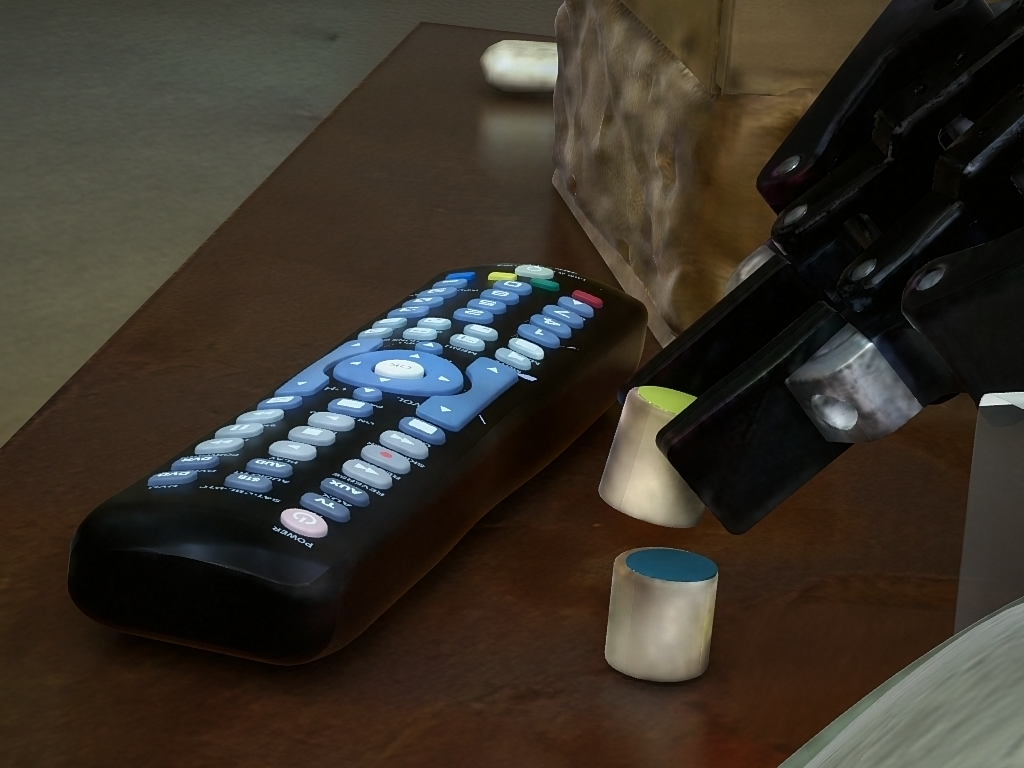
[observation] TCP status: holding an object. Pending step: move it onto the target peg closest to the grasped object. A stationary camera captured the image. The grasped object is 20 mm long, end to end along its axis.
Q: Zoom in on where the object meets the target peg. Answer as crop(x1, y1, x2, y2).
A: crop(470, 340, 780, 650)
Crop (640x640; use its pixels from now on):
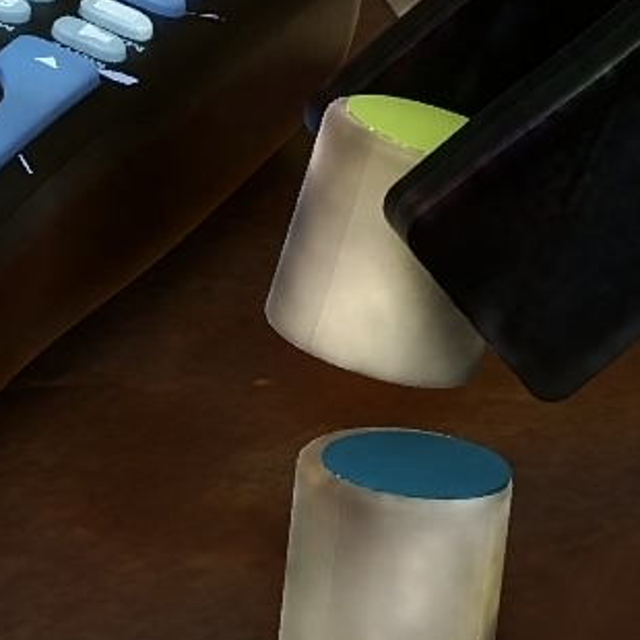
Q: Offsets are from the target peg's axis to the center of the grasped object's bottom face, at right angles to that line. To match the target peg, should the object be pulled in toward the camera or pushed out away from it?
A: Pushed out
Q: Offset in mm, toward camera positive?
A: 3 mm
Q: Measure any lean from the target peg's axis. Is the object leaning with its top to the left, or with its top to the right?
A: Top to the right
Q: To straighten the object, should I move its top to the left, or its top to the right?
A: Top to the left
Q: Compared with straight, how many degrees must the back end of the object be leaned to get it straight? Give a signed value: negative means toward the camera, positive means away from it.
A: -3°
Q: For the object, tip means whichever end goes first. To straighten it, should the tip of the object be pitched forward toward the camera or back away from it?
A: The tip should be pitched back away from the camera.
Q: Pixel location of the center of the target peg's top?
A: (405, 459)
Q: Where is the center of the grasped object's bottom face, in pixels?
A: (368, 348)
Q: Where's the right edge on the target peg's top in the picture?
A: (513, 471)
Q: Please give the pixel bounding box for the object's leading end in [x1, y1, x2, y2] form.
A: [262, 304, 475, 392]
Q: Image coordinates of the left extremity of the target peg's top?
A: (297, 447)
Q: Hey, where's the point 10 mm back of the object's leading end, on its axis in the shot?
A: (403, 236)
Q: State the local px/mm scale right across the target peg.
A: 11.9
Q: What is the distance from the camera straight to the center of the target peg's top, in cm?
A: 56.1 cm
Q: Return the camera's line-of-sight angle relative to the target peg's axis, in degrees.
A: 70
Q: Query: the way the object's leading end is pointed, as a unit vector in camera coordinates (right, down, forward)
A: [-0.28, 0.93, 0.25]
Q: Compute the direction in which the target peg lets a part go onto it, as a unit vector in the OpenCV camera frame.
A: [-0.09, 0.95, 0.30]
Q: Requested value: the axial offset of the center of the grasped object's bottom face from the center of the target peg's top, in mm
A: 11
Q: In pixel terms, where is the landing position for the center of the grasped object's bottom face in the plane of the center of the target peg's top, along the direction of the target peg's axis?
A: (356, 468)
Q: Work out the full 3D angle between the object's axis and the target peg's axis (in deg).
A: 11
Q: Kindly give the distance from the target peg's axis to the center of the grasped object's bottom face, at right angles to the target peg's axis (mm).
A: 5
